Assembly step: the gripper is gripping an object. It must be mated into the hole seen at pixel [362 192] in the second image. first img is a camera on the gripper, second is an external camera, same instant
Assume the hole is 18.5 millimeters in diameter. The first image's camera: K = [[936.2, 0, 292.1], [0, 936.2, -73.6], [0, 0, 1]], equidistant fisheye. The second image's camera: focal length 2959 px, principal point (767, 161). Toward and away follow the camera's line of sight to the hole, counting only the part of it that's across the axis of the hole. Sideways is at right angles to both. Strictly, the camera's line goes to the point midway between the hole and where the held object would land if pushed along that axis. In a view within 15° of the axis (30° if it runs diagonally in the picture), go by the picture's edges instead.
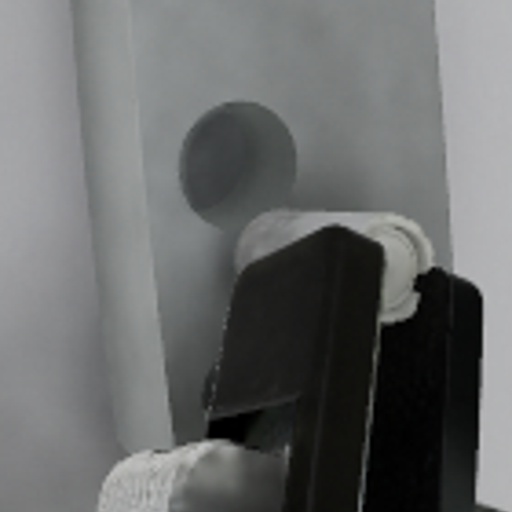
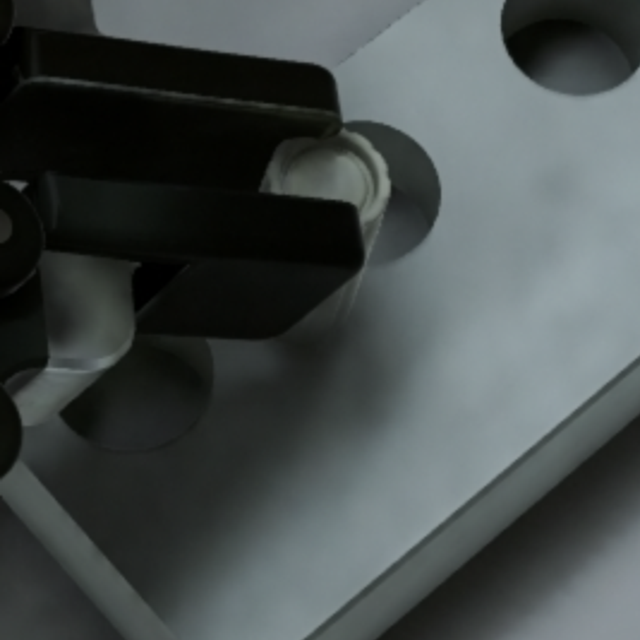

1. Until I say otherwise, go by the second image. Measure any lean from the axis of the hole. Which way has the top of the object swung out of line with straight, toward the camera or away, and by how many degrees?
Away from the camera, 4.6°
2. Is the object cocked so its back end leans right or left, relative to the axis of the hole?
Right
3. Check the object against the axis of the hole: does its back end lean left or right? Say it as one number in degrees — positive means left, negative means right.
-6.4
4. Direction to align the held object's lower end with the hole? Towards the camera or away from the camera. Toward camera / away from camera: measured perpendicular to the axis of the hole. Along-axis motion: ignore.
Away
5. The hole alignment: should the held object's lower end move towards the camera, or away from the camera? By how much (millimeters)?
Away, 13.1 mm
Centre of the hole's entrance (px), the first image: (239, 166)
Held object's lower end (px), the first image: (278, 258)
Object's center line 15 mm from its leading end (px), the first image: (334, 264)
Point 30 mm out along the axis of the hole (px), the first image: (356, 192)
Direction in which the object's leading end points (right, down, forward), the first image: [-0.49, 0.25, 0.83]
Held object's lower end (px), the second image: (292, 288)
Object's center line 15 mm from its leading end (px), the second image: (311, 231)
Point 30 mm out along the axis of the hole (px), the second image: (374, 85)
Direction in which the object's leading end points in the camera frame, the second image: [-0.28, 0.45, 0.85]
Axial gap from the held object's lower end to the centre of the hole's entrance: 1.2 mm
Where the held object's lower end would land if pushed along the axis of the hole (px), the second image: (292, 291)
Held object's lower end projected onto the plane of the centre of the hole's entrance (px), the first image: (274, 257)
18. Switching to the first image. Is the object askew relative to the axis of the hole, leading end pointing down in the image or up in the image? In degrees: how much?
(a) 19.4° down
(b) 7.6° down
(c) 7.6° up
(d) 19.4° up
b
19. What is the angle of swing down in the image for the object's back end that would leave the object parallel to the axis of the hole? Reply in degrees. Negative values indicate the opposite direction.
7.6
